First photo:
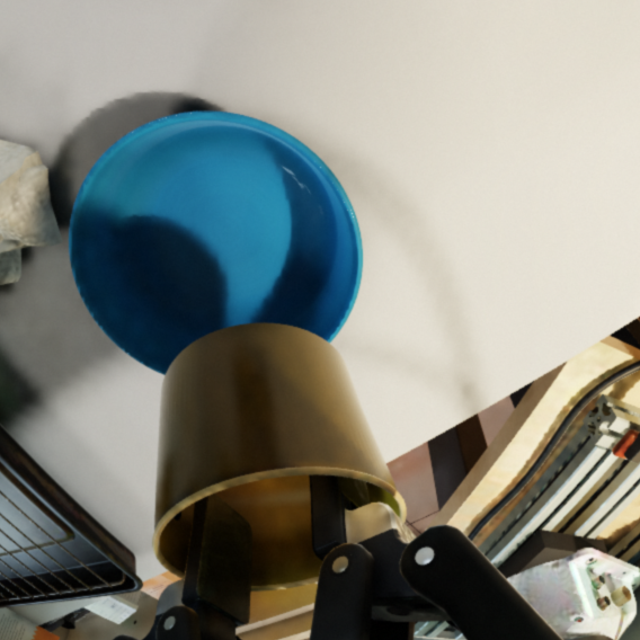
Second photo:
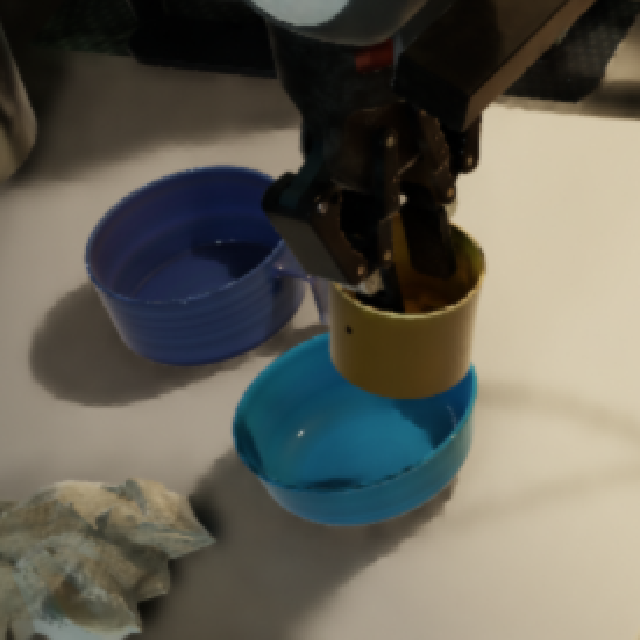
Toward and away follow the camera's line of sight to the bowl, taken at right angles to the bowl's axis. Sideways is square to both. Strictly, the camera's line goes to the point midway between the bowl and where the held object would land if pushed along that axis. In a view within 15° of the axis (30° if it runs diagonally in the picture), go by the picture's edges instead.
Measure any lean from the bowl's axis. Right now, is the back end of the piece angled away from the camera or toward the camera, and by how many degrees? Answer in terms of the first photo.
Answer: Away from the camera, 4 degrees
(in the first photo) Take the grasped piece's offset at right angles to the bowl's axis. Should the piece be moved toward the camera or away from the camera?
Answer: toward the camera
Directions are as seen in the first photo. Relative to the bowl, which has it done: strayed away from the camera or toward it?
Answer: away
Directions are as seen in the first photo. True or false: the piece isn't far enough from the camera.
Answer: False
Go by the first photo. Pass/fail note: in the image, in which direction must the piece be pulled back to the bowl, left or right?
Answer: Left
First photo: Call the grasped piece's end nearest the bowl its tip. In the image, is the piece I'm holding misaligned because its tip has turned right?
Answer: No
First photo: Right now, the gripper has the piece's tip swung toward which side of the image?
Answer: Left
